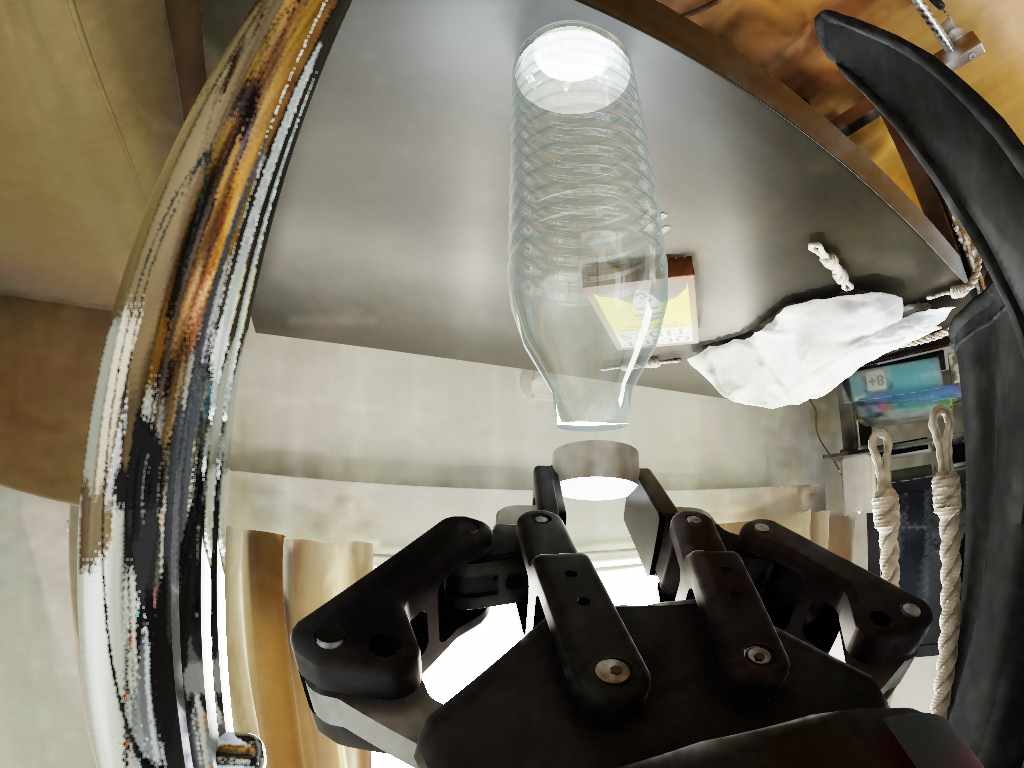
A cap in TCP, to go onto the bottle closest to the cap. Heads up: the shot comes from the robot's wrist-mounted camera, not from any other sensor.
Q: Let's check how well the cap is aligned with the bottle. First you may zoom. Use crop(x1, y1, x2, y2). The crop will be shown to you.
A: crop(510, 350, 650, 490)
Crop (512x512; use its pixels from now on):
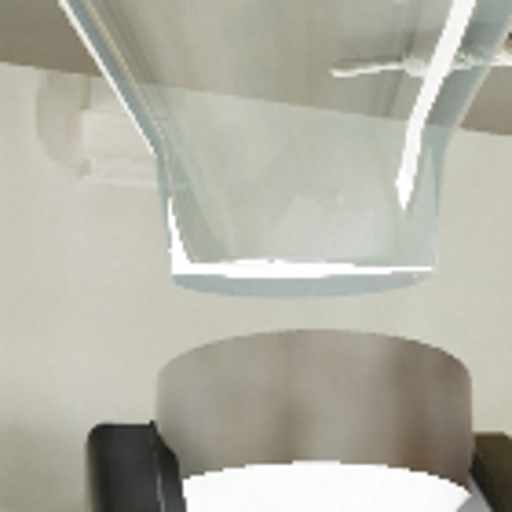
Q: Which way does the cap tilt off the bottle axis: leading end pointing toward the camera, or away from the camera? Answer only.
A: away
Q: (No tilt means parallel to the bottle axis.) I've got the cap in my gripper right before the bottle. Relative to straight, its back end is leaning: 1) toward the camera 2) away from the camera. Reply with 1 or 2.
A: 1
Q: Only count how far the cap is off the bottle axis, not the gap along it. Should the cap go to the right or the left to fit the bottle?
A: It should go to the left.
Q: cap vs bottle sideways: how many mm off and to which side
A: 0.7 mm, right
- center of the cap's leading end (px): (313, 386)
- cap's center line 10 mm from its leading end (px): (312, 489)
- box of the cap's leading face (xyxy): [156, 329, 471, 434]
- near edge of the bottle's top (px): (302, 251)
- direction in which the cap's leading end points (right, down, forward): [0.06, -0.89, 0.46]
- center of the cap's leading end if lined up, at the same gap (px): (305, 385)
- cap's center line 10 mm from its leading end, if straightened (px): (314, 493)
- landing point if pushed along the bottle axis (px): (311, 278)
